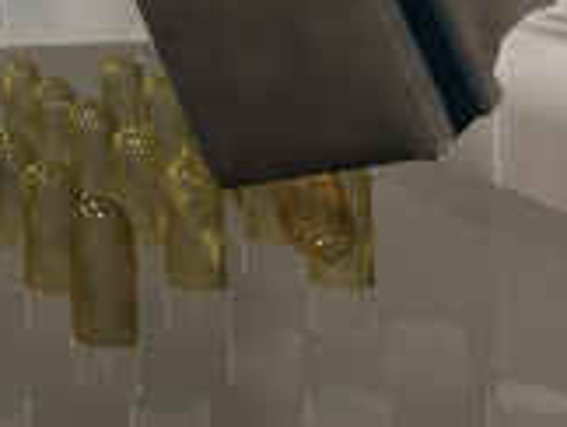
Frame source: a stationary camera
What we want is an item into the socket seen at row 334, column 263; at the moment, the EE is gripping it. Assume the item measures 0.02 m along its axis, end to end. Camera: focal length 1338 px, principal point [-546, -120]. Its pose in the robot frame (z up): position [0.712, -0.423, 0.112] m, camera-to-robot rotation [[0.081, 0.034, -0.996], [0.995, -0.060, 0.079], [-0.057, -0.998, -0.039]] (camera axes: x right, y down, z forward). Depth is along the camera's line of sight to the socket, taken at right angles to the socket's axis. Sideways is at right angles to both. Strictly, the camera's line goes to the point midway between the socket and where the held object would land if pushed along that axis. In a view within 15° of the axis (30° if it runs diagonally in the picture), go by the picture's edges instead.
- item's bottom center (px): [329, 262]
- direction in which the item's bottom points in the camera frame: [0.23, 0.96, -0.14]
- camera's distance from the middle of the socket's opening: 16.6 cm
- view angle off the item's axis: 77°
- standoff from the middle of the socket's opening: 8.4 mm
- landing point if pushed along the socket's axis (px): [332, 345]
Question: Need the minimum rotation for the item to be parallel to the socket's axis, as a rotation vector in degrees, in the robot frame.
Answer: [-9, 11, 0]
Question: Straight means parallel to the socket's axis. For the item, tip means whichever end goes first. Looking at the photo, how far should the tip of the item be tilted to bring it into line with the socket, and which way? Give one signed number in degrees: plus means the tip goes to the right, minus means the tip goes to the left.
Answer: -14°
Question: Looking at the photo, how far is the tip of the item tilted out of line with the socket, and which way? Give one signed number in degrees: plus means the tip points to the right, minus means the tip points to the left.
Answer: 14°
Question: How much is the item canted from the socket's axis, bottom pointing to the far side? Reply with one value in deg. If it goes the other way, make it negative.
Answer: -4
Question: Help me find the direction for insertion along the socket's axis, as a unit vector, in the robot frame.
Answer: [0.00, 0.00, -1.00]
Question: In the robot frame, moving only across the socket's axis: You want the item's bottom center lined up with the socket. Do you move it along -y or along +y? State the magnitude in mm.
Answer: 4.3 mm -y
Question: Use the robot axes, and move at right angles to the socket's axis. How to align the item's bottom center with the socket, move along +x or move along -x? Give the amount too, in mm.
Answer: 4.1 mm -x
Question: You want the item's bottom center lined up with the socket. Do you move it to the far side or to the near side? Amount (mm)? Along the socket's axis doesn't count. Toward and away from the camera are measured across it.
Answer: 0.7 mm to the far side
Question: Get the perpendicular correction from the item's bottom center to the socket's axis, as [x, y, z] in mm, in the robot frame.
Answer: [-4.1, -4.3, 0.0]
